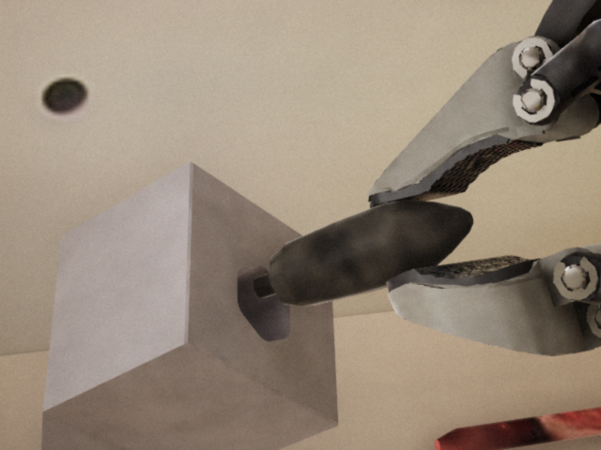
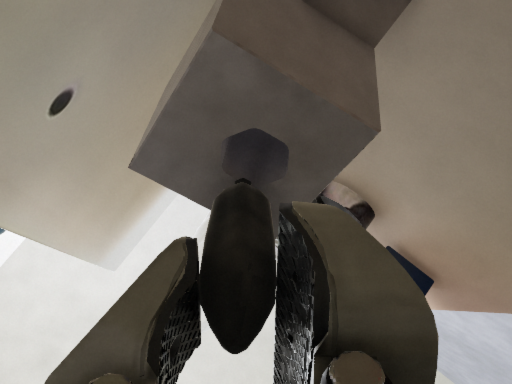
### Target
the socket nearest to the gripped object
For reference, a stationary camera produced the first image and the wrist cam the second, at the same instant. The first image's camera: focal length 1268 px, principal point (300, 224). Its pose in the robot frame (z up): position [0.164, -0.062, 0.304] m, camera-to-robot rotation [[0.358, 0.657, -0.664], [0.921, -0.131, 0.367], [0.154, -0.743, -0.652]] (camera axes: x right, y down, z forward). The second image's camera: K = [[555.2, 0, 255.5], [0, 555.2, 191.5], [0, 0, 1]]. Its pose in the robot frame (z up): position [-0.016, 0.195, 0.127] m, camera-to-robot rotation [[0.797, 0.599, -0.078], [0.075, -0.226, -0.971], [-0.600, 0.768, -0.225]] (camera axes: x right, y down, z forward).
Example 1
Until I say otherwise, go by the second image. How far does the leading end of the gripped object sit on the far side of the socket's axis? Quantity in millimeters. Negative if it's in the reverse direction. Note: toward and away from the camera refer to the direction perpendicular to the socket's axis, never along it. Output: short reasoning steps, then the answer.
The second image: leading end at (243, 185), socket at (254, 158)
The first image: leading end at (259, 287), socket at (264, 303)
Let g be the gap along the axis, d the offset away from the second image's camera, and s the offset to the right in the second image
s ≈ -1.7 mm
In the second image it looks 8.3 mm out along the axis: 0.62 g + 0.78 d + 0.01 s = 8.3
In the first image it looks 0.6 mm out along the axis: 0.83 g - 0.53 d - 0.17 s = 0.6
Solving: g = 4.8 mm, d = 6.9 mm
=> 6.9
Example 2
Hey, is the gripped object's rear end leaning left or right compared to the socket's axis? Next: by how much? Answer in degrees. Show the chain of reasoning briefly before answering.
Leading end at (243, 185)
50 mm back along its center line: (236, 323)
If it were straight, that would be at (212, 330)
The difference has a component of 21.7 px right
At about 4.51 px/mm, that's 21.7 / 4.51 = 4.8 mm
Its rear end leans asin(4.8 / 50) = 6° that way, so its leading end points left
=> right, 6°
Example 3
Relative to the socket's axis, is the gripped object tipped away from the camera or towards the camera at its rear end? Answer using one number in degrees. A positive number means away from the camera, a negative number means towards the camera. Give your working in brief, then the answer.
If it were straight, the gripped object would be seen about 41° from end-on
It's seen about 37° from end-on
Its rear end leans 41 - 37 = 4° towards the camera, so its leading end points away from the camera
=> -4
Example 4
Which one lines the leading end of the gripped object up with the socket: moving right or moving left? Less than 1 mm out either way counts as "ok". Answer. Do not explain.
right
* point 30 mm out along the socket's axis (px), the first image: (359, 257)
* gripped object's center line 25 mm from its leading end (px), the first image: (347, 258)
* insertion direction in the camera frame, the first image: [-0.76, 0.39, 0.51]
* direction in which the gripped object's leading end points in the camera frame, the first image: [-0.83, 0.29, 0.48]
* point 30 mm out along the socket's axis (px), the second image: (239, 232)
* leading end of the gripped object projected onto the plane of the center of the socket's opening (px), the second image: (245, 175)
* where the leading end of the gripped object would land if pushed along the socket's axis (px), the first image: (245, 295)
